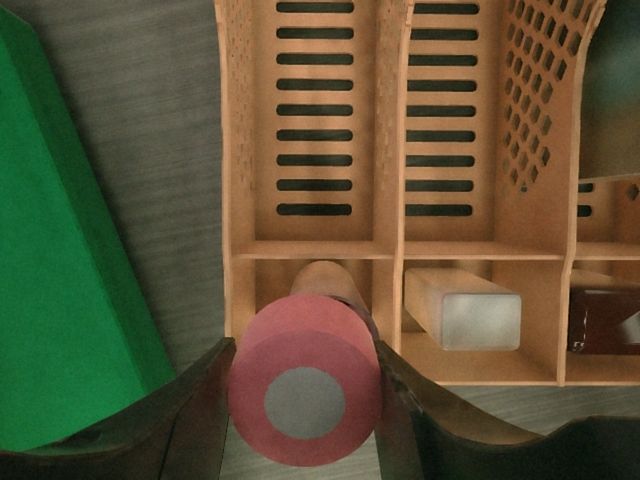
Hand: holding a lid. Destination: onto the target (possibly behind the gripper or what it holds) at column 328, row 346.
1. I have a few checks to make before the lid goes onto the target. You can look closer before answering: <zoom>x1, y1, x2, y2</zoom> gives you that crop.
<zoom>140, 190, 430, 480</zoom>
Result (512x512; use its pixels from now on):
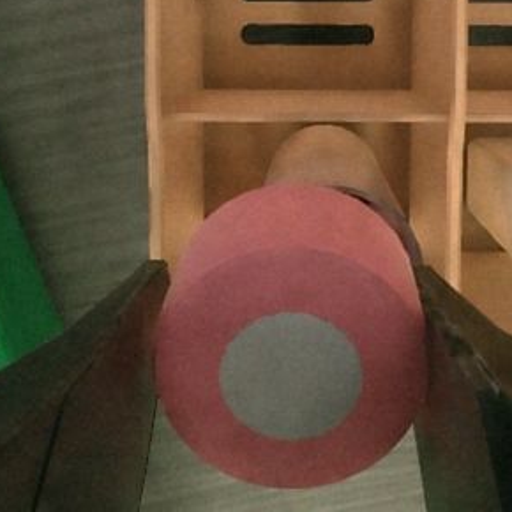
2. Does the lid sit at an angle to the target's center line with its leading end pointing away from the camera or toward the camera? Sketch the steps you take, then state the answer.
Leading end at (295, 296)
20 mm back along its center line: (292, 358)
If it were straight, that would be at (292, 341)
The difference has a component of 18.4 px away from the camera
At about 6.13 px/mm, that's 18.4 / 6.13 = 3.0 mm
Its back end leans asin(3.0 / 20) = 9° that way, so its leading end points toward the camera
So: Toward
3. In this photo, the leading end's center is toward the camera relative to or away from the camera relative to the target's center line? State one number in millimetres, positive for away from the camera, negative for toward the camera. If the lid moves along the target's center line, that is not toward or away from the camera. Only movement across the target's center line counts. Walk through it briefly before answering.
Leading end at (295, 296), target at (333, 275)
Gap along the axis ≈ 30.3 mm
Pushed straight on, it lands at (297, 250)
Its miss has a component of 26.7 px toward the camera
Scale that way ≈ 4.36 px/mm
Offset = 26.7 / 4.36 = 6.1 mm
So: -6.1
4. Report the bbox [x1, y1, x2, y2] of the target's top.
[241, 186, 424, 364]
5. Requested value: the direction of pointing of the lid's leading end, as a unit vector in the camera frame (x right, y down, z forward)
[-0.01, -0.22, 0.98]
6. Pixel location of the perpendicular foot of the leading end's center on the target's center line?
(337, 328)
